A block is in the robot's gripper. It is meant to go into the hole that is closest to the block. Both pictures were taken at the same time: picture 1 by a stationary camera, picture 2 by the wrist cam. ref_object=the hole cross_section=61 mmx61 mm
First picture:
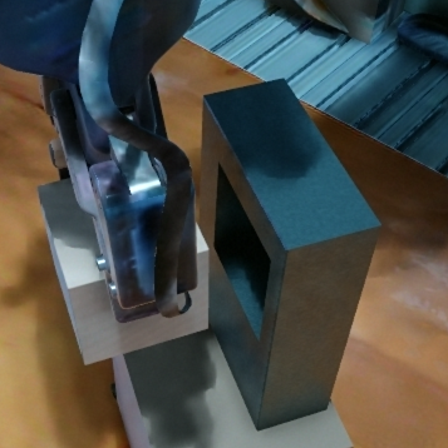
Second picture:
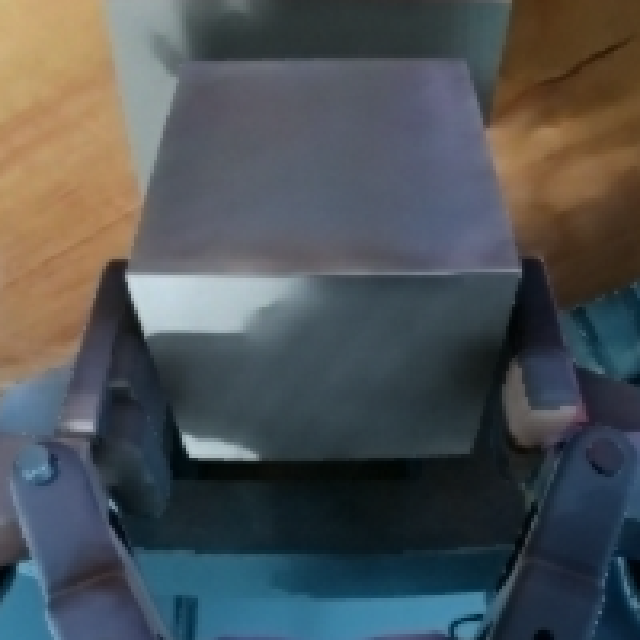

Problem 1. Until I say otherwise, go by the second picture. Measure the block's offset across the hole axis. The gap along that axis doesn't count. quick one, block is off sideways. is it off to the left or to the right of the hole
to the right

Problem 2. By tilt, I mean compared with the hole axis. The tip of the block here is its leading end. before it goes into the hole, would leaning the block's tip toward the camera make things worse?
yes

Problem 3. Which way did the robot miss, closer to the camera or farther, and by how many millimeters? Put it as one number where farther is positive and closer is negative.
-6.9 mm

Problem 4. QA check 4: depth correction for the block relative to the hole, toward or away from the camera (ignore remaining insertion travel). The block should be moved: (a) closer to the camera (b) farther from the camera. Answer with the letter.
b

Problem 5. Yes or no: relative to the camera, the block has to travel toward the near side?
No
